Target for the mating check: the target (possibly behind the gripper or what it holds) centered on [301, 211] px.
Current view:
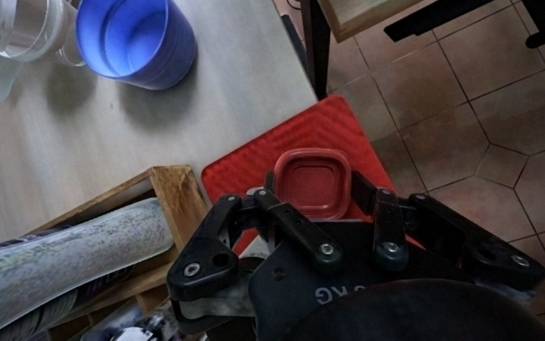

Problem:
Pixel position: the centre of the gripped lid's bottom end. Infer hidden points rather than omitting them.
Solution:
x=312, y=183
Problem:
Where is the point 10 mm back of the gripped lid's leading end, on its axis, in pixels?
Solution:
x=314, y=187
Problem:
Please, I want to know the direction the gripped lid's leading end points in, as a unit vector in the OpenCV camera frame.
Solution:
[-0.05, -0.15, 0.99]
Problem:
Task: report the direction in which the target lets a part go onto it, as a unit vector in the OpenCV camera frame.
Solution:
[0.18, 0.00, 0.98]
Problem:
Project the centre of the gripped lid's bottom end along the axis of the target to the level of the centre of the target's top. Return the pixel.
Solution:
x=313, y=181
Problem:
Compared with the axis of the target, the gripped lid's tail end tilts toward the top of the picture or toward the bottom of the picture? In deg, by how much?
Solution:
9 degrees down
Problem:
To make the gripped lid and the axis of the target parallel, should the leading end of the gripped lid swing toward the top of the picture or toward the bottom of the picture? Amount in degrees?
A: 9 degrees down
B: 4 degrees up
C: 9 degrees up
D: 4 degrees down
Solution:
A
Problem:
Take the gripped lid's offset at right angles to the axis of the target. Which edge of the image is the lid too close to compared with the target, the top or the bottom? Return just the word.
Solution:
top
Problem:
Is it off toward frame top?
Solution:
Yes
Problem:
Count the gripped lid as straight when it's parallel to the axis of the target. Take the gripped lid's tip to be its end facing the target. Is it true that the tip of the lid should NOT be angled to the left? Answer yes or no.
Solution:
yes
